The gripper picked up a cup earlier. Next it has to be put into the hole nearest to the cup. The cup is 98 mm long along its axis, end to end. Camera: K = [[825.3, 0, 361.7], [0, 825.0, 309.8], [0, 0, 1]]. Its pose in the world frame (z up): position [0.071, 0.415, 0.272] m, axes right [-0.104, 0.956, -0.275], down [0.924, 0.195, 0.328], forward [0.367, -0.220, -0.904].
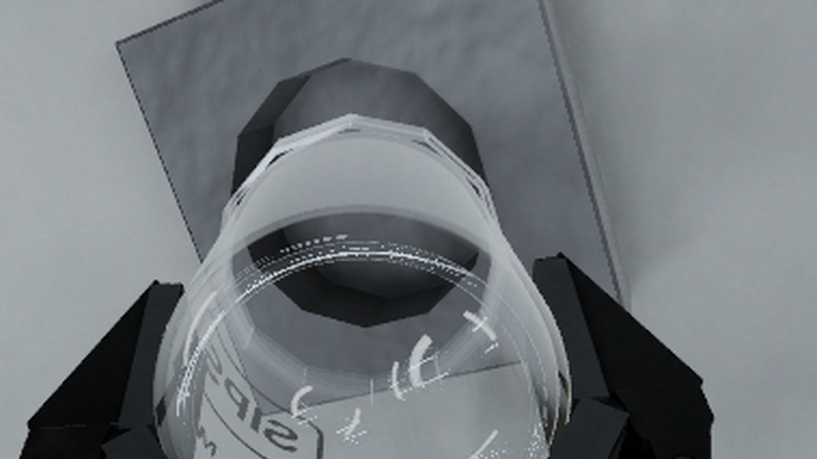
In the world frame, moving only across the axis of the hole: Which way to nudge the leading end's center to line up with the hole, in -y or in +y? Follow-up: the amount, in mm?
-y, 6 mm

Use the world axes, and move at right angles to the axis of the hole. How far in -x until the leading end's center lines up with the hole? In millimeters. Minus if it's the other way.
12

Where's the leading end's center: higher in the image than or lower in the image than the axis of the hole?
lower

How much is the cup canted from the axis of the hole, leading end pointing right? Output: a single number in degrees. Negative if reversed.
-16

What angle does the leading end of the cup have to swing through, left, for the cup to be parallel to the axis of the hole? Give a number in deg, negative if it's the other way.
-16

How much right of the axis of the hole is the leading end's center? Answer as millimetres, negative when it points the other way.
5

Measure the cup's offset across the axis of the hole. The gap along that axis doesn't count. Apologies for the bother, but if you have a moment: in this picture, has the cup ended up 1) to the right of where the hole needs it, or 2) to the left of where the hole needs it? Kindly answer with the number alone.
1

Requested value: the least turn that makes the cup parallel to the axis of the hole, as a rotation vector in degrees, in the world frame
[16, 1, 0]

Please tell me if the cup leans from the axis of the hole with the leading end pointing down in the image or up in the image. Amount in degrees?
0°

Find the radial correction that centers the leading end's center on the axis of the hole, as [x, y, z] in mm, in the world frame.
[-12.3, -6.4, 0.0]

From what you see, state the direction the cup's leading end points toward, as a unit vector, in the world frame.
[0.02, -0.28, -0.96]
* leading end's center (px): [361, 255]
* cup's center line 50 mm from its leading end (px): [361, 320]
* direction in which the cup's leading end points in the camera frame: [0.00, -0.35, 0.94]
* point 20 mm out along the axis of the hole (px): [333, 215]
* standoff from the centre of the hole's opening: 11 mm
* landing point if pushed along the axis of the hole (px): [371, 245]
